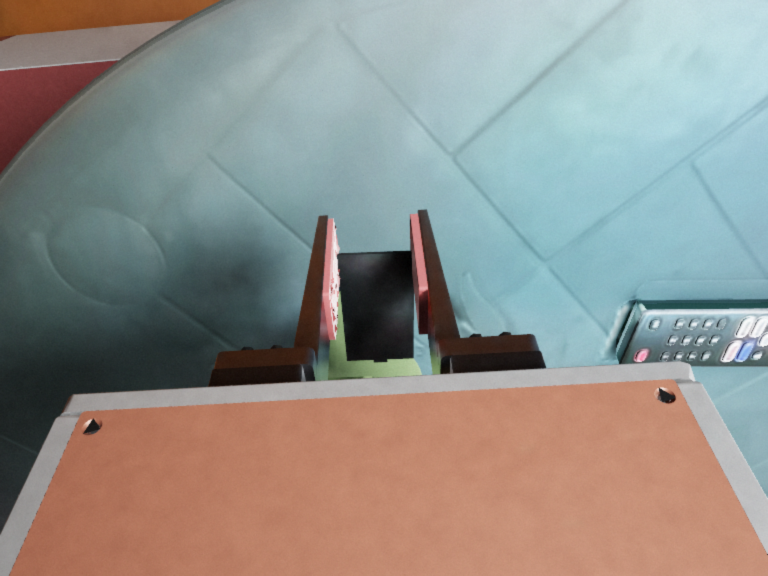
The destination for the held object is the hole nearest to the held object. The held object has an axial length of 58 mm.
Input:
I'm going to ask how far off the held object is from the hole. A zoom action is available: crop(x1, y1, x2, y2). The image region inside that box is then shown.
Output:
crop(220, 210, 580, 570)
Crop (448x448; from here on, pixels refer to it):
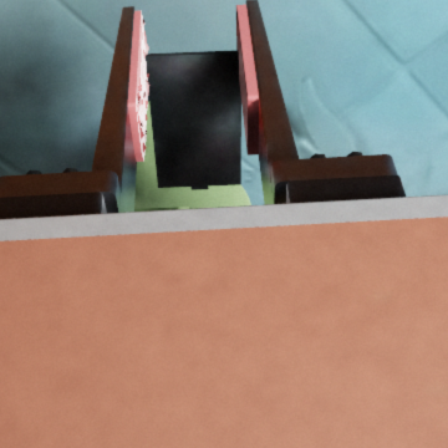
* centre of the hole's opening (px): x=159, y=212
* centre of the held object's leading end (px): x=199, y=188
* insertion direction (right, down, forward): [0.03, 0.83, 0.56]
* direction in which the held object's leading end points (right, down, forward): [0.03, 0.79, 0.61]
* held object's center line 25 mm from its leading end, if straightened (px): x=197, y=130
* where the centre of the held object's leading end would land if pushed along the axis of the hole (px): x=202, y=248
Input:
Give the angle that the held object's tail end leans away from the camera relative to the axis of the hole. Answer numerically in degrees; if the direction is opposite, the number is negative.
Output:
-3
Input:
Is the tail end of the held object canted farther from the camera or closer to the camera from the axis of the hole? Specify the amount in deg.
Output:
3° closer
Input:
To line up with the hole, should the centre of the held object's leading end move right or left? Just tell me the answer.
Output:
left
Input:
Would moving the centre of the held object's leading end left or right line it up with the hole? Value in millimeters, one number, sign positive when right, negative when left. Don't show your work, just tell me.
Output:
-15.4
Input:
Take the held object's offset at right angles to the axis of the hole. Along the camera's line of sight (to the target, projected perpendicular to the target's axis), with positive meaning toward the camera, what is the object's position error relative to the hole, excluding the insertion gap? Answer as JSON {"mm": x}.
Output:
{"mm": 20.9}
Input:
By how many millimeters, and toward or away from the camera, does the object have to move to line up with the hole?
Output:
20.9 mm away from the camera.
